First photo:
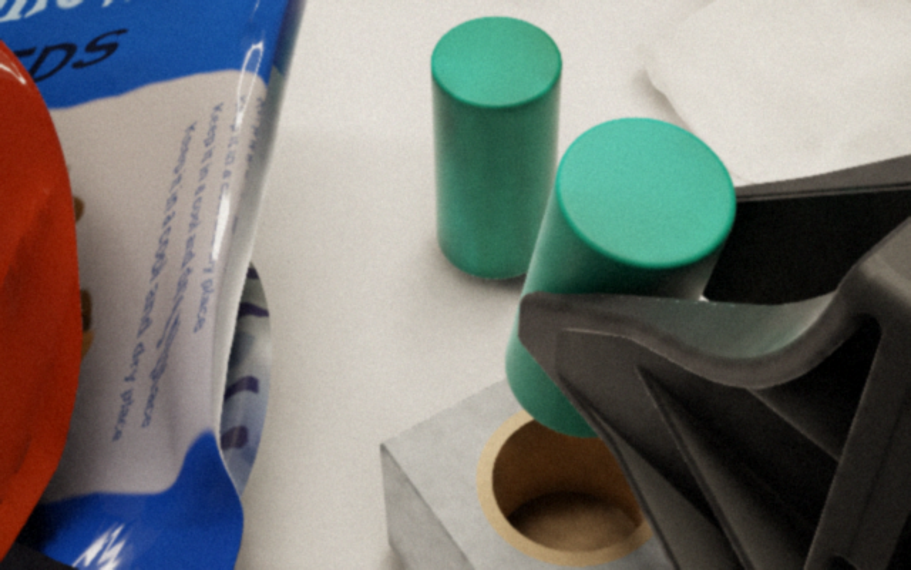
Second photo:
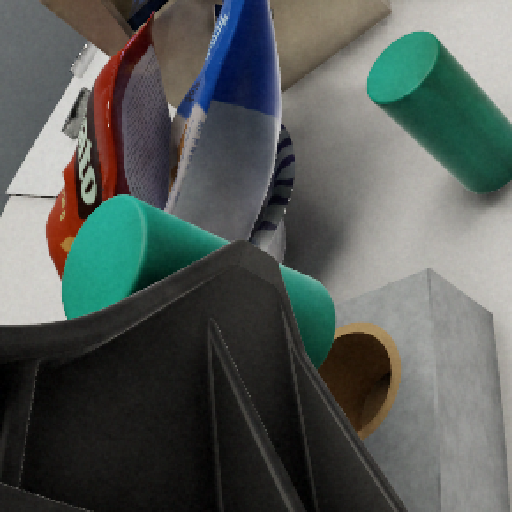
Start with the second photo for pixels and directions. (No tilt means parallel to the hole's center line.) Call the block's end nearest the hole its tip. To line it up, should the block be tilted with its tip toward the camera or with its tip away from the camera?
Tilt it 8° with its tip toward the camera.
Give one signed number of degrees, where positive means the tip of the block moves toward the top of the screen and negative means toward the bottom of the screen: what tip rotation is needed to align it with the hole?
-7
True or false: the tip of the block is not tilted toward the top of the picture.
False
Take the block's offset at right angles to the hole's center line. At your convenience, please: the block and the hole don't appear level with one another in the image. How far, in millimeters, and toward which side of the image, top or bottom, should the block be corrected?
Toward the bottom, 7.1 mm
